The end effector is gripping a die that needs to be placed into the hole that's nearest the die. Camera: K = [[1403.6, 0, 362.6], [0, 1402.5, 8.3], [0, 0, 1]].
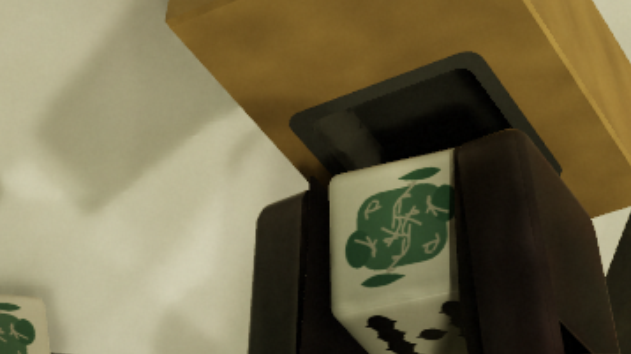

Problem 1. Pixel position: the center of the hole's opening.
(427, 148)

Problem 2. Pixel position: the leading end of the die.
(423, 192)

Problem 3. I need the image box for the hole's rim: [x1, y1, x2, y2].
[306, 64, 544, 222]

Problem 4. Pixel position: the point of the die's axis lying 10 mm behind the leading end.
(429, 277)

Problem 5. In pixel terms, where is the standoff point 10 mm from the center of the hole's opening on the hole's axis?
(428, 219)

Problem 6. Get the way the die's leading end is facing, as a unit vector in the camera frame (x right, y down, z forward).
[-0.04, -0.79, 0.61]

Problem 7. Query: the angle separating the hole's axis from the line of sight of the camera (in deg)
49 degrees

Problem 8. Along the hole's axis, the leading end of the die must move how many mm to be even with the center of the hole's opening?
8.0 mm

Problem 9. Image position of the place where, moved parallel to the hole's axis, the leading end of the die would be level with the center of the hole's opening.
(422, 135)

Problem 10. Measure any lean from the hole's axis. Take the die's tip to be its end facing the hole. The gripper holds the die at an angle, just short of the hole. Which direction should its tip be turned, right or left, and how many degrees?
Right, 3 degrees

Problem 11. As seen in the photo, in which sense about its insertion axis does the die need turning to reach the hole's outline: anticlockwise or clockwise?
anticlockwise

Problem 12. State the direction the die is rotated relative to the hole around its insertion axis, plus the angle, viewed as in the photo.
clockwise, 9°

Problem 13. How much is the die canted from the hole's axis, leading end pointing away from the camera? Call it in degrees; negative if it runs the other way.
-9

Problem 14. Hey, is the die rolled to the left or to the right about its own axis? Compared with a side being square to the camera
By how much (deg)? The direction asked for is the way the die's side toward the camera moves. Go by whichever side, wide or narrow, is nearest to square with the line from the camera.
left, 16 degrees

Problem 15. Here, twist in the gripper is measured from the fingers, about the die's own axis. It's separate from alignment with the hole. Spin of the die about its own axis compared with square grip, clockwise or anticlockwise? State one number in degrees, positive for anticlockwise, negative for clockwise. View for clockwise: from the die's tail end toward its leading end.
-9

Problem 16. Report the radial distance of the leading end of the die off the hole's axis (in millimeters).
2.2 mm
